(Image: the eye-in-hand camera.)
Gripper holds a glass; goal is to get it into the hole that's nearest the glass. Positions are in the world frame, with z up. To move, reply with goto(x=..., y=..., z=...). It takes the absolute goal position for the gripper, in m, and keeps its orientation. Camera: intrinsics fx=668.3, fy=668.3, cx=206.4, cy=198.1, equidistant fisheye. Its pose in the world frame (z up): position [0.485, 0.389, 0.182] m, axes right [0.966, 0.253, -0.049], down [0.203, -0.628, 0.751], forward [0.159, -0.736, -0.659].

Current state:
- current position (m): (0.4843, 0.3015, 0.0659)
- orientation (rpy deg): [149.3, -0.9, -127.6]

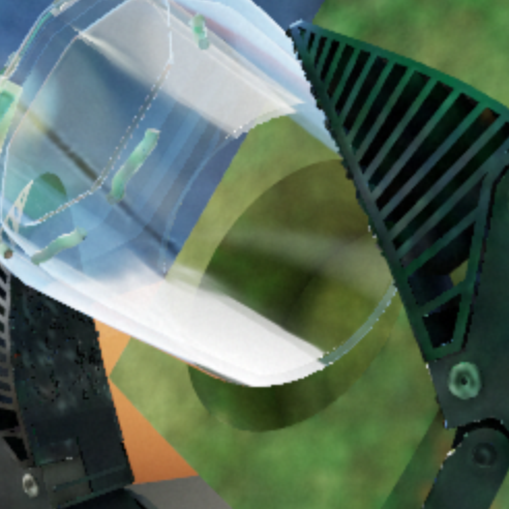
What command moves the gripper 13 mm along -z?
goto(x=0.4843, y=0.3015, z=0.0529)

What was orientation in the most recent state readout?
[149.3, -0.9, -127.6]
